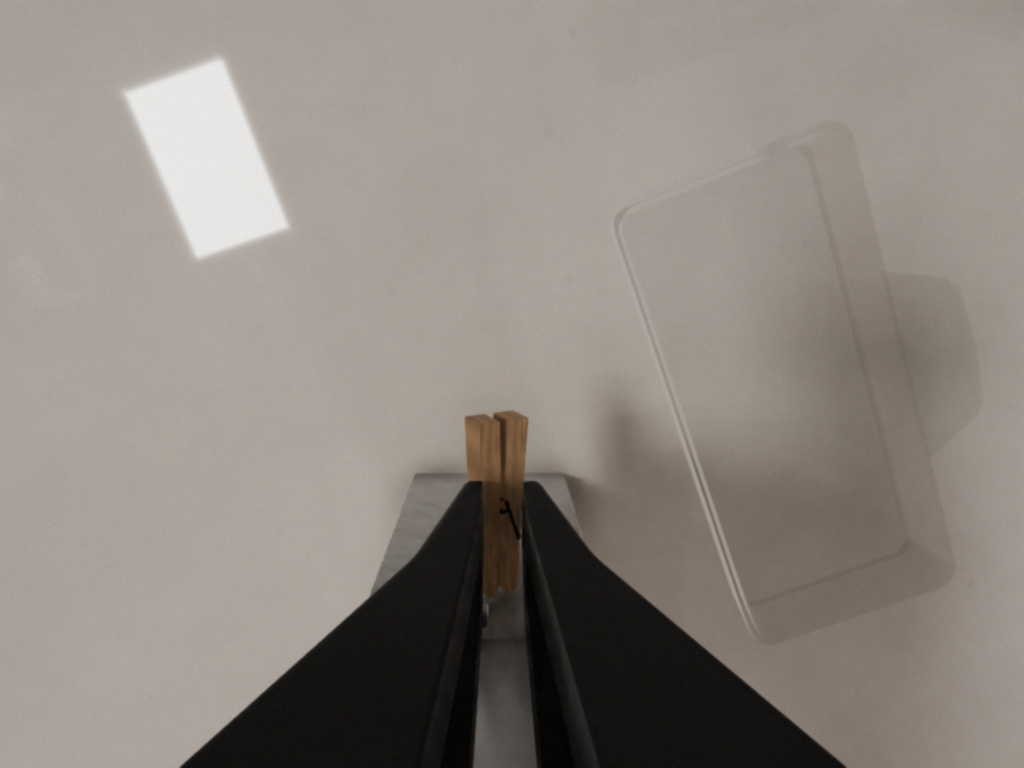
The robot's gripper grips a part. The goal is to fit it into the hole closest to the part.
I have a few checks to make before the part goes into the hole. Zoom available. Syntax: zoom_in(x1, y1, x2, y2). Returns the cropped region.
zoom_in(400, 440, 630, 670)
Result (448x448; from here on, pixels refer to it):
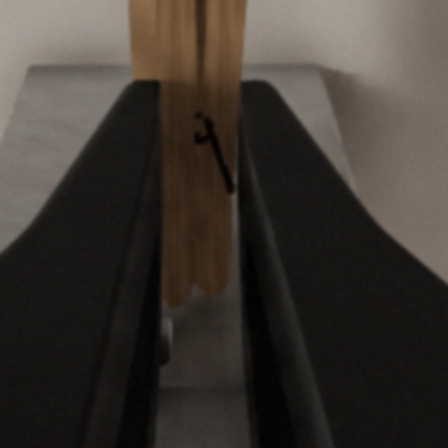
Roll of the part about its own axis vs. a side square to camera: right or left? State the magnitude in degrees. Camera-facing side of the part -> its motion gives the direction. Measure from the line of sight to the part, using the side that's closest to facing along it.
28° right
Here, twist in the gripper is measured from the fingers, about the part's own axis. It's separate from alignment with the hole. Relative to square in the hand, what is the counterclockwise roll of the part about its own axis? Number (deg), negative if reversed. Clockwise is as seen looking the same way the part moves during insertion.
28
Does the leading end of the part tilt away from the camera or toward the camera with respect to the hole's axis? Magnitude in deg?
0°
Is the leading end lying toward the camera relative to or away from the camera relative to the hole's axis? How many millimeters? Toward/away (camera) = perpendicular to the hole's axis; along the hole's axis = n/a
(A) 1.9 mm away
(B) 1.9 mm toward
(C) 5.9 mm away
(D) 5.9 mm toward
C
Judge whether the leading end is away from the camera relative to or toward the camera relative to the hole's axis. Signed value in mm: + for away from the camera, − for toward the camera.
5.9
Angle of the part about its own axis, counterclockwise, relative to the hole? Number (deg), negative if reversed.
28
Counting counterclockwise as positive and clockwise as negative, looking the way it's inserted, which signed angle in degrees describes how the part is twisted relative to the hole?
28°
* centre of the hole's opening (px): (122, 342)
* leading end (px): (183, 285)
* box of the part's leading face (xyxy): [136, 262, 230, 311]
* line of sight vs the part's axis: 58°
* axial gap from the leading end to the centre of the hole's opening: 2.5 mm
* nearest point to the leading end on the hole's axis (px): (122, 320)
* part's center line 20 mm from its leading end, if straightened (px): (182, 110)
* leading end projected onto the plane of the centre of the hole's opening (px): (183, 306)
